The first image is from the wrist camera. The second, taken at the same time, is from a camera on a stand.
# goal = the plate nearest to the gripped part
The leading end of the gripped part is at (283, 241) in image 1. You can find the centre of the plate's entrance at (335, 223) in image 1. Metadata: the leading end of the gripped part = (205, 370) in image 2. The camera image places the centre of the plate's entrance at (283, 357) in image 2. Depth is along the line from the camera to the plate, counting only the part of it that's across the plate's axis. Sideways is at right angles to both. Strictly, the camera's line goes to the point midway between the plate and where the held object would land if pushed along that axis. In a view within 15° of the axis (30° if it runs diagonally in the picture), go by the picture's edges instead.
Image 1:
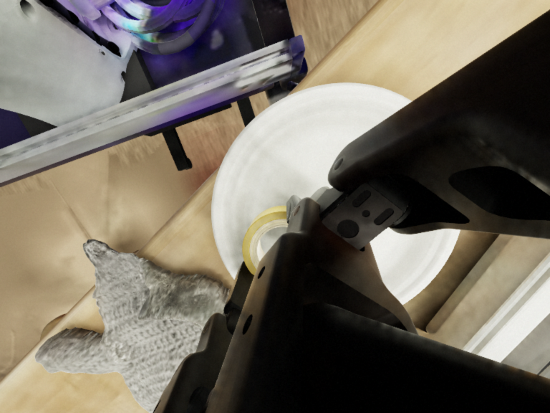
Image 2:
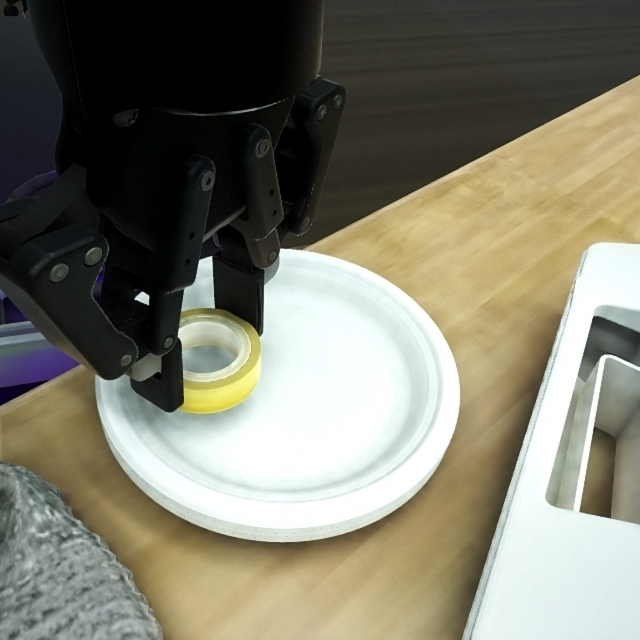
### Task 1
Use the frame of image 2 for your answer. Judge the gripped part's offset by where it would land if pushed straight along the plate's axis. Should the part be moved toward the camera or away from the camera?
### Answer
away from the camera
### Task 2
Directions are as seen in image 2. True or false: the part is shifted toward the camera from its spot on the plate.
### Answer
True
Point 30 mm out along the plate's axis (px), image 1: (354, 244)
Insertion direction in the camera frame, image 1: [0.03, -0.22, 0.97]
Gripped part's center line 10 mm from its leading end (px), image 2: (204, 354)
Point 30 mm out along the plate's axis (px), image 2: (287, 306)
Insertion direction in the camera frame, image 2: [-0.10, 0.71, 0.70]
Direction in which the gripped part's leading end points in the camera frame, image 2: [-0.09, 0.72, 0.69]
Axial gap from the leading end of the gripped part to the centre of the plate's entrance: 1.3 mm
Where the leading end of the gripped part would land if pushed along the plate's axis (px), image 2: (205, 372)
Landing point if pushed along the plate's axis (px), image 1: (283, 240)
